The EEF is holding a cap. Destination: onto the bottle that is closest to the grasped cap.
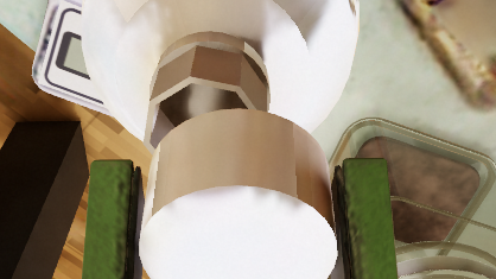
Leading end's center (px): (239, 177)
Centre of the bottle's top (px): (204, 134)
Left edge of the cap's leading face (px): (149, 171)
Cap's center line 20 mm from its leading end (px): (238, 262)
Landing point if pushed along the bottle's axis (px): (242, 112)
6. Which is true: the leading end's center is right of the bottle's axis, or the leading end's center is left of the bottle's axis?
Right
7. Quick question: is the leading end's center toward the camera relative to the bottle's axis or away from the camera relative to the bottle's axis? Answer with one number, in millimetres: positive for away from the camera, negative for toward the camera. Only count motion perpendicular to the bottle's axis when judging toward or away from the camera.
-6.2
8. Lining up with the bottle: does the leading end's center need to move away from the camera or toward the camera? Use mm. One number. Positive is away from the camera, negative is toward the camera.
+6.2
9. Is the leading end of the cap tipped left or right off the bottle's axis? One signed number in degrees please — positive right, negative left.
-2
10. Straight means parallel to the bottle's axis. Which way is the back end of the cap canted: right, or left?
It's canted right.
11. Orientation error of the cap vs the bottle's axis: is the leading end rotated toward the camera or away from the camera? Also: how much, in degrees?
Toward, 12 degrees
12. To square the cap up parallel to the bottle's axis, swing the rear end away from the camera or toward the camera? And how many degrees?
Toward, 12 degrees
